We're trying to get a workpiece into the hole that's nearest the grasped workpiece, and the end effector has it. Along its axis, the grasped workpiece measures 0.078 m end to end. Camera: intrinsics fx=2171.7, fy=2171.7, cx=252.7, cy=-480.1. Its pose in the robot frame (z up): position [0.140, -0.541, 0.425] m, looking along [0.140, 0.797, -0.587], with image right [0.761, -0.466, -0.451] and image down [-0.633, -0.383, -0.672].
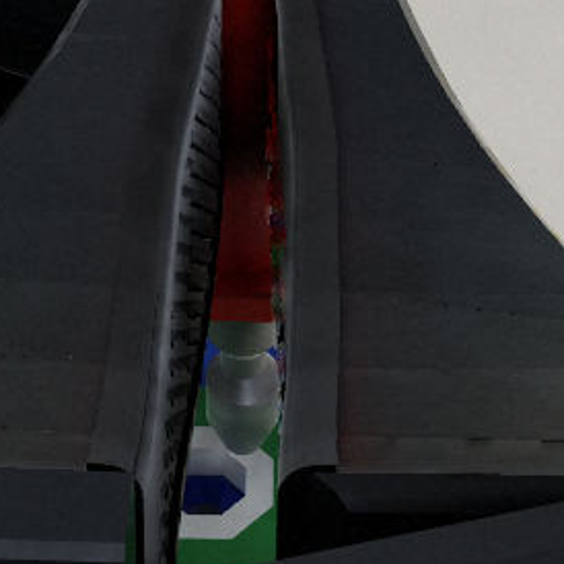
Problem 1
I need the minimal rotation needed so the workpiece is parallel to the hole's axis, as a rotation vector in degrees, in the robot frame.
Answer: [0, 1, 0]
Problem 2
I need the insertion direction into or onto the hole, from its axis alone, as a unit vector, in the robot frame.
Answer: [-0.53, 0.00, -0.85]
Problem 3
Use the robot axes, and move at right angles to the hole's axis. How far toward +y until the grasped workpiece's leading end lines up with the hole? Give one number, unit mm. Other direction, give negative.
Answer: -0.1
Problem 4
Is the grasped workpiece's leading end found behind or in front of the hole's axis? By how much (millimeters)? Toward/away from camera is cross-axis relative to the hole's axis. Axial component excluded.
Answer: Behind, 1.7 mm
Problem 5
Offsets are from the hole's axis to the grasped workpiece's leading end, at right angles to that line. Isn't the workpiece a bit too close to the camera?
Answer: No
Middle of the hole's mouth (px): (205, 482)
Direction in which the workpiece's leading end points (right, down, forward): [-0.01, 0.90, 0.43]
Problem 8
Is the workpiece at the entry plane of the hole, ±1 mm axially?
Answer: No
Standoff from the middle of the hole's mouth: 2.7 mm
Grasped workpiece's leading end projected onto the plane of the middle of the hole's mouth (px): (242, 465)
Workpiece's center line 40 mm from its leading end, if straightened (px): (250, 47)
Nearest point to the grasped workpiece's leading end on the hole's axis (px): (205, 457)
